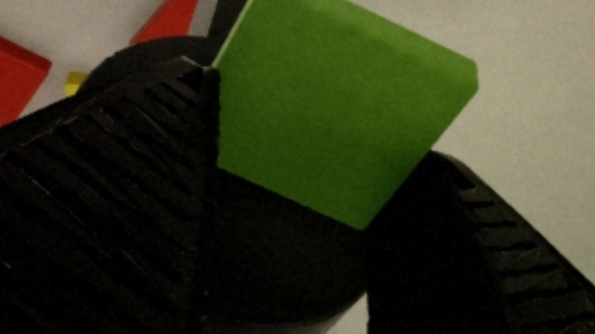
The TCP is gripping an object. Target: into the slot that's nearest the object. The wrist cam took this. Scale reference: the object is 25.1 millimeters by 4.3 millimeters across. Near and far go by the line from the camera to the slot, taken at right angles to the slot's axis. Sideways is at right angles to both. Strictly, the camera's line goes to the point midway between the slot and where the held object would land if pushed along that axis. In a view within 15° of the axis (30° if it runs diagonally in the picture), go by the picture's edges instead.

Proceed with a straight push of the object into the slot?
No. Swing the object's back end 6° toward the camera, pivoting on its leading end. Roll it 5° counterclockwise, as seen from its back end. Move the object 4.3 mm left and 5.2 mm away from the camera. Then push it straight in.
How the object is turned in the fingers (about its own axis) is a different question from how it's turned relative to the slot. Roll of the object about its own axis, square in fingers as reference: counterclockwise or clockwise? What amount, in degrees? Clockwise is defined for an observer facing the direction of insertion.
clockwise, 7°
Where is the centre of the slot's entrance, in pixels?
[237, 164]
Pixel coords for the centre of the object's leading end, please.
[270, 178]
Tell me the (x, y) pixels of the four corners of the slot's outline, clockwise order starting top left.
[144, 112], [332, 180], [330, 216], [135, 146]
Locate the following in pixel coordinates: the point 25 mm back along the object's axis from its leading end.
[374, 26]
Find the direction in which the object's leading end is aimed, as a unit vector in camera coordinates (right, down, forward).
[-0.41, 0.69, 0.60]
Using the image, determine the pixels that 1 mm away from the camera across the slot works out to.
5.7
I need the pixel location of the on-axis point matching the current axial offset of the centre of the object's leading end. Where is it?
[258, 132]
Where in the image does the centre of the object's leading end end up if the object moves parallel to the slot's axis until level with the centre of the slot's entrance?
[248, 209]
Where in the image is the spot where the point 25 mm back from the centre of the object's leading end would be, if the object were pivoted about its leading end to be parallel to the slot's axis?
[370, 39]
